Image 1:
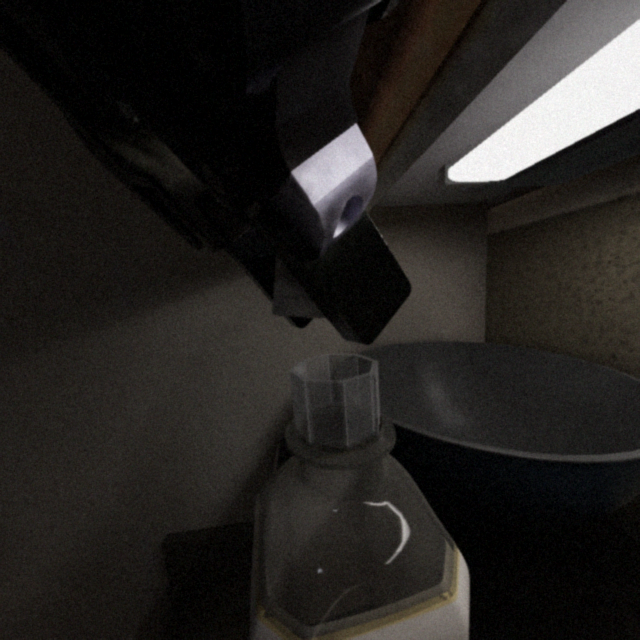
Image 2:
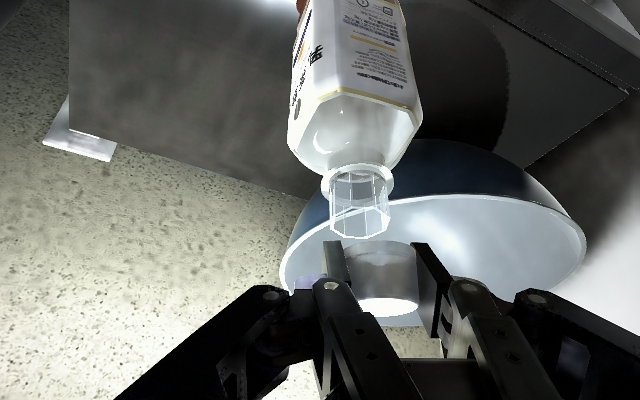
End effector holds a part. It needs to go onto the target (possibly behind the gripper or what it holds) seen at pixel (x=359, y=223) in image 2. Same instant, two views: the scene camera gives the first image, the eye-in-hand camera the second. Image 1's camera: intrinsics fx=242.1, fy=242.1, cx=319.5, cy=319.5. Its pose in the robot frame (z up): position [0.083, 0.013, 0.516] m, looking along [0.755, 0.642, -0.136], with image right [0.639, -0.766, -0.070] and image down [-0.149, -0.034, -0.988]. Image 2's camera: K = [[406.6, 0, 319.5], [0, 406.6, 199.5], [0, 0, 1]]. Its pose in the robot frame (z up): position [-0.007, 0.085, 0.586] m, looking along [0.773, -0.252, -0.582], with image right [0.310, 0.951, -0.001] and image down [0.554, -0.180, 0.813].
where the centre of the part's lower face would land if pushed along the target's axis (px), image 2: [373, 225]
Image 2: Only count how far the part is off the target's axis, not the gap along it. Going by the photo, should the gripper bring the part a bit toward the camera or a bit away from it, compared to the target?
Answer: A bit toward the camera, 2.0 mm.
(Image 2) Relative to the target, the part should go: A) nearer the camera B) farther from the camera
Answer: A
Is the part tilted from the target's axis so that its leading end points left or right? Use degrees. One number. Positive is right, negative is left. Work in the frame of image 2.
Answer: 0.9
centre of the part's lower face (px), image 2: [376, 255]
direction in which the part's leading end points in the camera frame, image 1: [-0.03, 1.00, 0.08]
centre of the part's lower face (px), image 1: [323, 315]
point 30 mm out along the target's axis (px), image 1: [327, 262]
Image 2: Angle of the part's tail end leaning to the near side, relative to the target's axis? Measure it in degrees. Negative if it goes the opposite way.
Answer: -6.4
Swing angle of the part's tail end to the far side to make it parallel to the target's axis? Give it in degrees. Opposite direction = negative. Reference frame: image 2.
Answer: -6.4
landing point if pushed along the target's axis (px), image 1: [326, 359]
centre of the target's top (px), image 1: [334, 365]
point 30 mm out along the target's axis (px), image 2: [363, 289]
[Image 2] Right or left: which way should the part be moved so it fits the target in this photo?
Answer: left
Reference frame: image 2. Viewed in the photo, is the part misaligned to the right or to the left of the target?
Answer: Right
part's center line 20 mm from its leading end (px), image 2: [379, 304]
